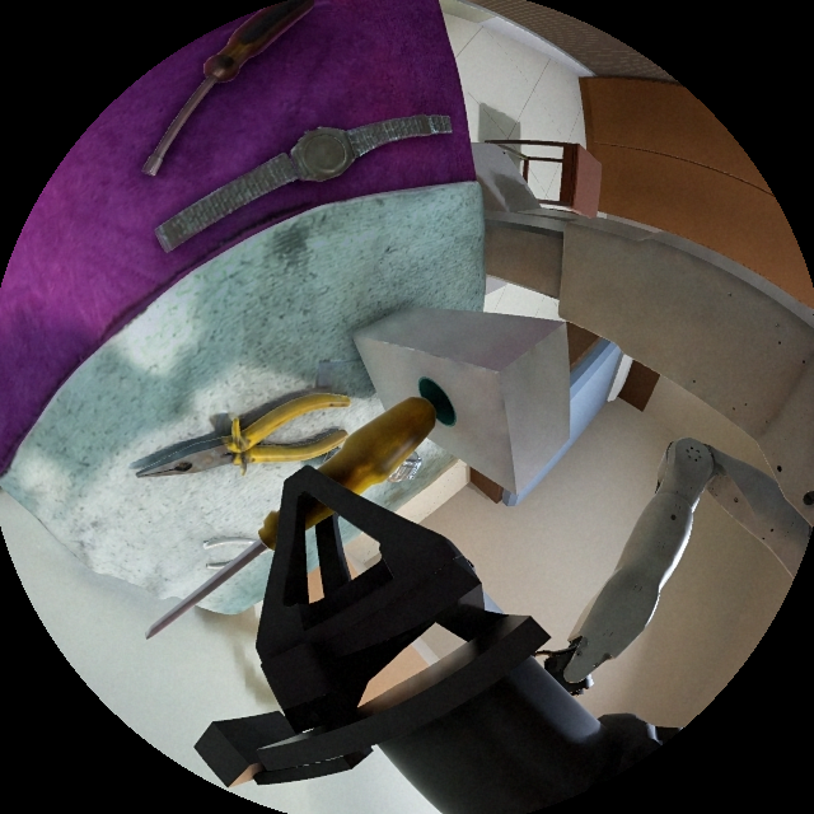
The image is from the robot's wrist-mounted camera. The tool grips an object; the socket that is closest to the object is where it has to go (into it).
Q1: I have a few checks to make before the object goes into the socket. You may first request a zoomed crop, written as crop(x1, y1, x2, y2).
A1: crop(280, 340, 510, 570)
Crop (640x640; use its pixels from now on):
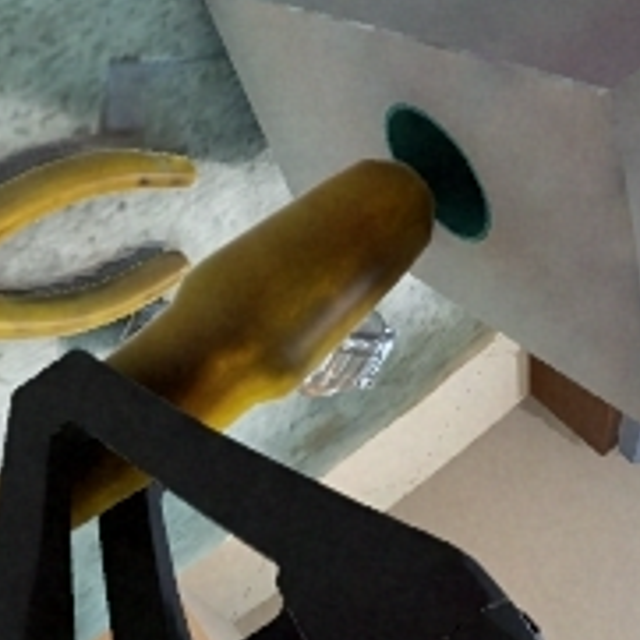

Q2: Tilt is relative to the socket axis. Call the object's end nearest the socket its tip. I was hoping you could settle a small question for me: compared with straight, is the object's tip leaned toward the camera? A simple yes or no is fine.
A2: Yes

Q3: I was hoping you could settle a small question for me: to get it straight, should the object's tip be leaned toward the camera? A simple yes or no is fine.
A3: No

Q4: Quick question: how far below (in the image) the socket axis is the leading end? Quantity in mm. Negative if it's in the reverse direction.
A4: -0.6
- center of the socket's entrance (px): x=435, y=174
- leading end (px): x=415, y=184
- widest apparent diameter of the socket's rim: 149 px
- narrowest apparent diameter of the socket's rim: 61 px
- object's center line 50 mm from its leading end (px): x=191, y=371
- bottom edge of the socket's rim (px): x=477, y=236
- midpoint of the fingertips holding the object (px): x=89, y=397
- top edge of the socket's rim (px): x=392, y=113
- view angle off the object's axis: 70 deg
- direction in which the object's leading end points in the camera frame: [0.74, -0.61, 0.28]
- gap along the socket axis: 4.3 mm
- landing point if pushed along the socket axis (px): x=433, y=172
